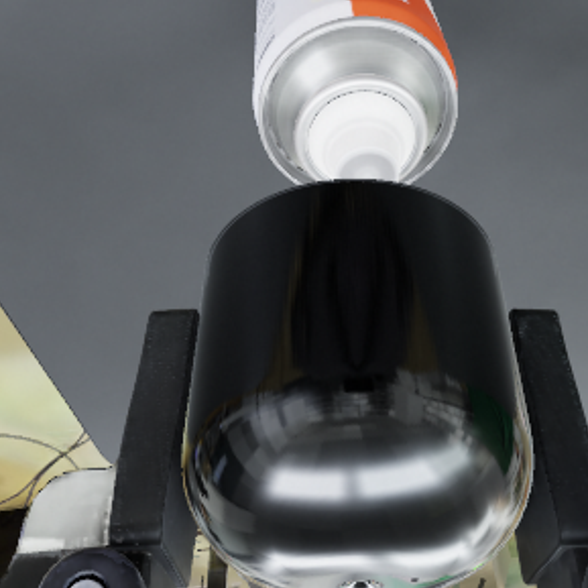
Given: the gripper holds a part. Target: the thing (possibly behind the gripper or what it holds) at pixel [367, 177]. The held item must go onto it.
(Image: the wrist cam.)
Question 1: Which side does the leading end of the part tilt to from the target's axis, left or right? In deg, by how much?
right, 4°
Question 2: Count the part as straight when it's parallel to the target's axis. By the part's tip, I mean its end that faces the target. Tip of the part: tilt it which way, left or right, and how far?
4° to the left
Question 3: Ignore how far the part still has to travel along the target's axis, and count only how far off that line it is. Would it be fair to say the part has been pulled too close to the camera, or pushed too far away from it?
pulled
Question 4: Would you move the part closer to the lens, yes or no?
No
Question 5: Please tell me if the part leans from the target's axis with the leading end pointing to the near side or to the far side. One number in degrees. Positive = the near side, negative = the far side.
+6
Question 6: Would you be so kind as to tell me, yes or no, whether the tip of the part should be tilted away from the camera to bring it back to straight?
Yes
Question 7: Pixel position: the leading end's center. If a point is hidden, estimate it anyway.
[350, 286]
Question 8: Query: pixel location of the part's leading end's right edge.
[497, 273]
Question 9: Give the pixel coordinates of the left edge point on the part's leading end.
[210, 297]
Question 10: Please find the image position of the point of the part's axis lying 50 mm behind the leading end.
[359, 568]
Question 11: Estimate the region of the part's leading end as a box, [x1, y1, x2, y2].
[205, 177, 497, 363]
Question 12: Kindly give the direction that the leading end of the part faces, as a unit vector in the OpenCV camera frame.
[-0.01, -0.80, 0.60]
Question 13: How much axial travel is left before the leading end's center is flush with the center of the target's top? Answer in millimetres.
38.0 mm
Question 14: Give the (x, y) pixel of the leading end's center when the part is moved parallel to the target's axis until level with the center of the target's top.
[337, 165]
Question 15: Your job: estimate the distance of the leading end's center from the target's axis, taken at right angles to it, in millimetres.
7.5 mm
